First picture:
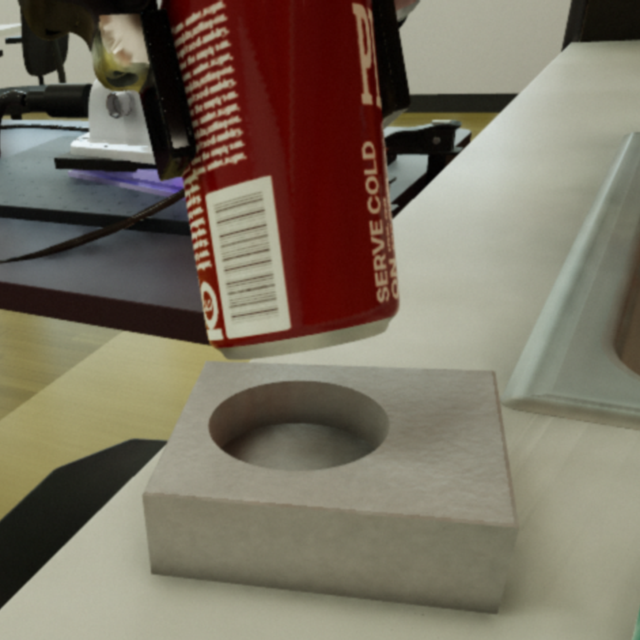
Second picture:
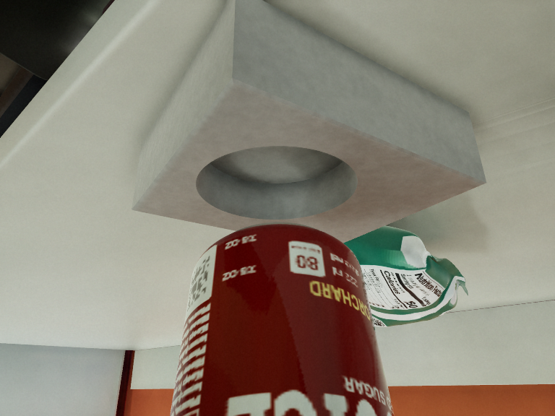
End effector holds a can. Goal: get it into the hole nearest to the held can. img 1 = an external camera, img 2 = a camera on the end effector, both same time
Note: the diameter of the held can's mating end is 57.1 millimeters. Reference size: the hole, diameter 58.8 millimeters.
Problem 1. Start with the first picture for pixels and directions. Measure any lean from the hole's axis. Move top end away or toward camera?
toward

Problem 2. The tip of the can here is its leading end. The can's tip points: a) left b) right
b

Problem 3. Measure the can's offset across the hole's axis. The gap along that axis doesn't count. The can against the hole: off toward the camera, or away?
toward the camera

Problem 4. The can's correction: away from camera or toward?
Away from the camera.

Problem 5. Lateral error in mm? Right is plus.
1.5 mm
